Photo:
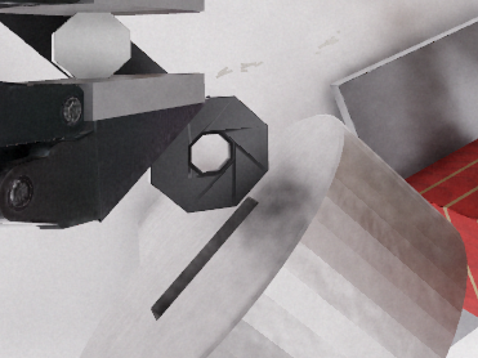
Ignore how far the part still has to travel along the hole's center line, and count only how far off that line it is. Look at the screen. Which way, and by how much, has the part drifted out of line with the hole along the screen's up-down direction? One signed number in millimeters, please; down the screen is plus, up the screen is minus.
-17.4 mm
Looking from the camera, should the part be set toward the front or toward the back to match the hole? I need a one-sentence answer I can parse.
It should be set toward the front.
